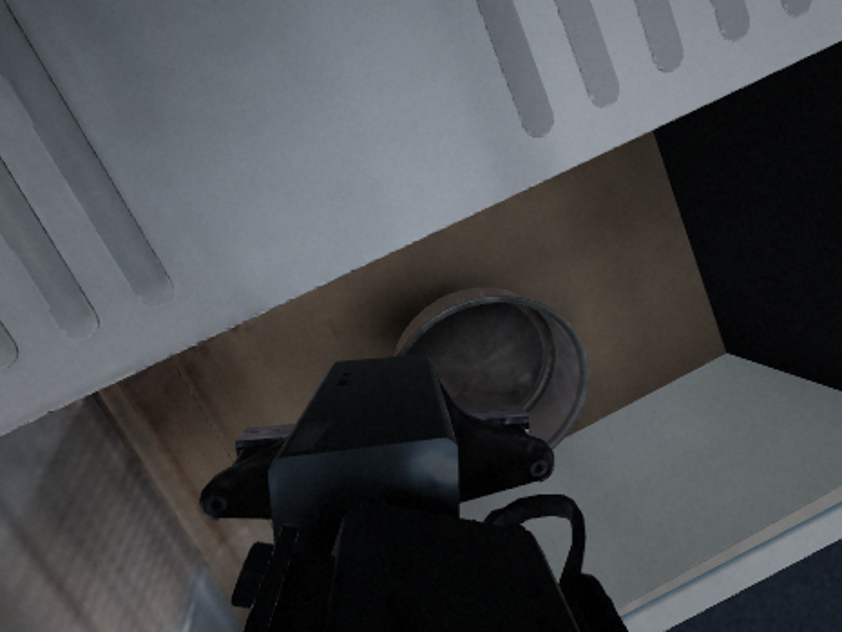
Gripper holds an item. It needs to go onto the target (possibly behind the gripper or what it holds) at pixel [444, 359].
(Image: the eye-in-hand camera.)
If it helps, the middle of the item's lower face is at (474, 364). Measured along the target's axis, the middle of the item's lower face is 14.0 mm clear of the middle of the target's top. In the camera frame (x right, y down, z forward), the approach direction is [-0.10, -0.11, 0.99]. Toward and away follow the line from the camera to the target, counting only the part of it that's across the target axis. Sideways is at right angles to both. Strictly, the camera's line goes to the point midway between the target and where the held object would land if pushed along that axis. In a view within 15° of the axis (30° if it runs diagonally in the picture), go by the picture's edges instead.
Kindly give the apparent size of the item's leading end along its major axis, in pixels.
160

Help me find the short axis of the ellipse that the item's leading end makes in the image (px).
138

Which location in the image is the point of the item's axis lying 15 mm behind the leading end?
(482, 379)

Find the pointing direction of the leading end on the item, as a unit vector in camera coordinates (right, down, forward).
[-0.17, -0.29, 0.94]

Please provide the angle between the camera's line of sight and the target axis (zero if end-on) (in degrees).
20

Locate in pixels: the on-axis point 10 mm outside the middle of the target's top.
(446, 364)

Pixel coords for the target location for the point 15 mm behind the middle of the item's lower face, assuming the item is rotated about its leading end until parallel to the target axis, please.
(480, 374)

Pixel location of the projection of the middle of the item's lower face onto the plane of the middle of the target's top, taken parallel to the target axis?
(470, 355)

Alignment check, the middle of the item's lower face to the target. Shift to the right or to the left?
left

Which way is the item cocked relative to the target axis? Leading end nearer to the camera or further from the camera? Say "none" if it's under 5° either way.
nearer

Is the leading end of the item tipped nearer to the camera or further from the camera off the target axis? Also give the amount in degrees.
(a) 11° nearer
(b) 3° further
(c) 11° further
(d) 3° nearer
a
